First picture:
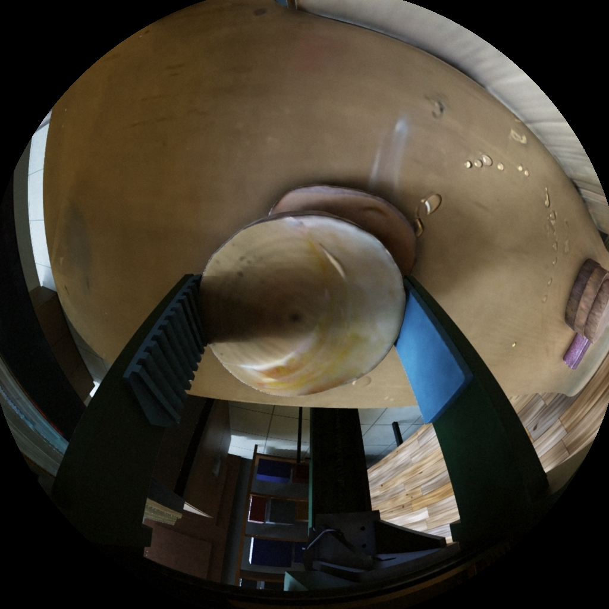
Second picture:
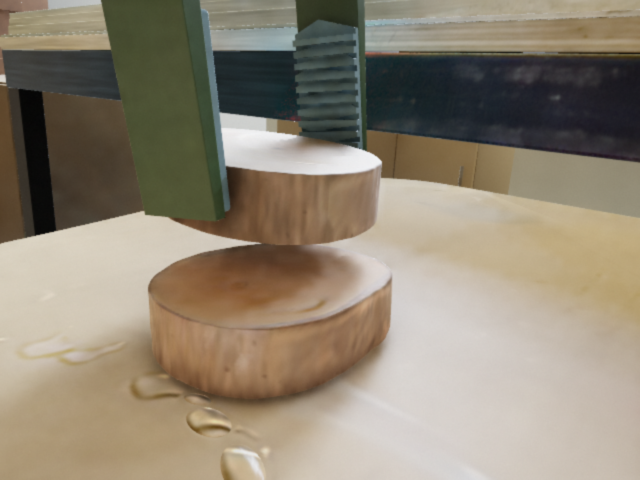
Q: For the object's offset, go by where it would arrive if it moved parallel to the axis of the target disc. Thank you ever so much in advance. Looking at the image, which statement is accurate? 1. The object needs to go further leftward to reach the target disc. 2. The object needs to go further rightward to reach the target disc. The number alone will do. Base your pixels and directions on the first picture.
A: 2

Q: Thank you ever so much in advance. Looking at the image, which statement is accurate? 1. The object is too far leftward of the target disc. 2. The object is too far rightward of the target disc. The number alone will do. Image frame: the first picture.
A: 1

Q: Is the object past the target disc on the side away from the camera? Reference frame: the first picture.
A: Yes

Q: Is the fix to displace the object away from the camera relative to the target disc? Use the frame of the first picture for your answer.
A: No

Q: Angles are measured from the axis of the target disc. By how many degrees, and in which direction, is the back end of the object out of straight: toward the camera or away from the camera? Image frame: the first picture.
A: 4°, toward the camera

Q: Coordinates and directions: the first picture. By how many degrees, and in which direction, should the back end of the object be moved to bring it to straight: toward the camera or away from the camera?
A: 4°, away from the camera
